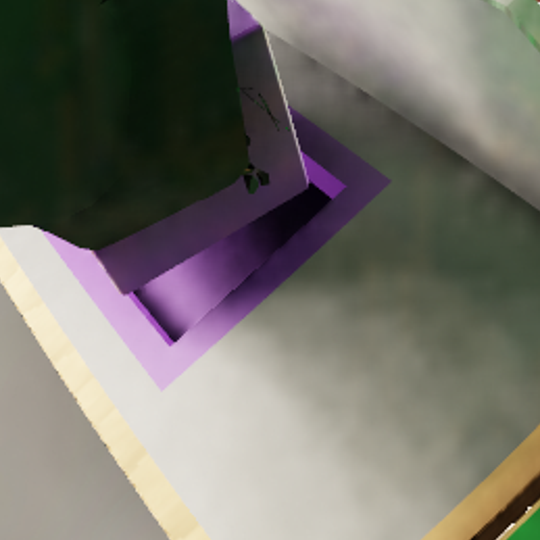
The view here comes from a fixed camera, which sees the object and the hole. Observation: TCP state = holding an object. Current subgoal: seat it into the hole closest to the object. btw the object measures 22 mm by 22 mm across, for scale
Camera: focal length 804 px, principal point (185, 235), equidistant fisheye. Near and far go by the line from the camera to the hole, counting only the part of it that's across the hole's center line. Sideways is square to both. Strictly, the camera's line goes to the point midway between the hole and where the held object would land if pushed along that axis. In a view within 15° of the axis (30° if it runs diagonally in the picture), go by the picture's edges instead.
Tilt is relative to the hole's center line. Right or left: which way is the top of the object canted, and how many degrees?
Right, 8 degrees

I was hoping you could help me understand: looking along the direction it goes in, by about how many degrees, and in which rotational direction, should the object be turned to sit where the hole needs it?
7° counterclockwise

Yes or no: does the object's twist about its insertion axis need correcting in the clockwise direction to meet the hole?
No
